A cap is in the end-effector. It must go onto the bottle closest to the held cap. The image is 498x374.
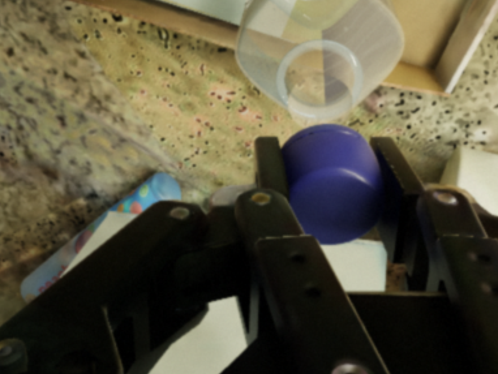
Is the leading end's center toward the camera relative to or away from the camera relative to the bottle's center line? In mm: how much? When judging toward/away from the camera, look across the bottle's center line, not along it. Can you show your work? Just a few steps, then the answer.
Leading end at (323, 161), bottle at (320, 104)
Gap along the axis ≈ 36.3 mm
Pushed straight on, it lands at (321, 103)
Its miss has a component of 0.9 px toward the camera
Scale that way ≈ 2.47 px/mm
Offset = 0.9 / 2.47 = 0.4 mm
Answer: Toward, 0.4 mm
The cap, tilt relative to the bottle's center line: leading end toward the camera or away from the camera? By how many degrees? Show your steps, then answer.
If it were straight, the cap would be seen about 35° from end-on
It's seen about 39° from end-on
Its back end leans 39 - 35 = 4° away from the camera, so its leading end points toward the camera
Answer: Toward, 4 deg
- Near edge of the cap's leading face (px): (322, 121)
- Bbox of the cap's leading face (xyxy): [275, 121, 372, 198]
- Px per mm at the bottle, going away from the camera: 2.5
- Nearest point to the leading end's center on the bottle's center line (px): (322, 163)
